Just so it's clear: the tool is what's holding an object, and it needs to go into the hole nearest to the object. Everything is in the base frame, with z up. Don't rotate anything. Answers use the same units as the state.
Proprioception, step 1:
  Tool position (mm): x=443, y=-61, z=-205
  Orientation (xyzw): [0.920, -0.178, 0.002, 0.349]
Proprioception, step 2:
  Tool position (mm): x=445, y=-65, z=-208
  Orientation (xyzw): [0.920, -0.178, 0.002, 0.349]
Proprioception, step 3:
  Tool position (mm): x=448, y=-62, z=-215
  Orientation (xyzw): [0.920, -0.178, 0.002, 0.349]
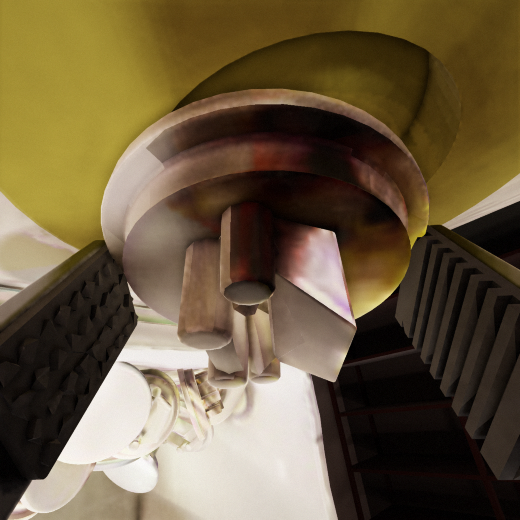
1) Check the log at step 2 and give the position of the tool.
x=445, y=-65, z=-208

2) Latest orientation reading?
[0.920, -0.178, 0.002, 0.349]

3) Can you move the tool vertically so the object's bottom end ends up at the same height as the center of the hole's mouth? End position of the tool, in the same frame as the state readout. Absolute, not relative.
x=448, y=-62, z=-228
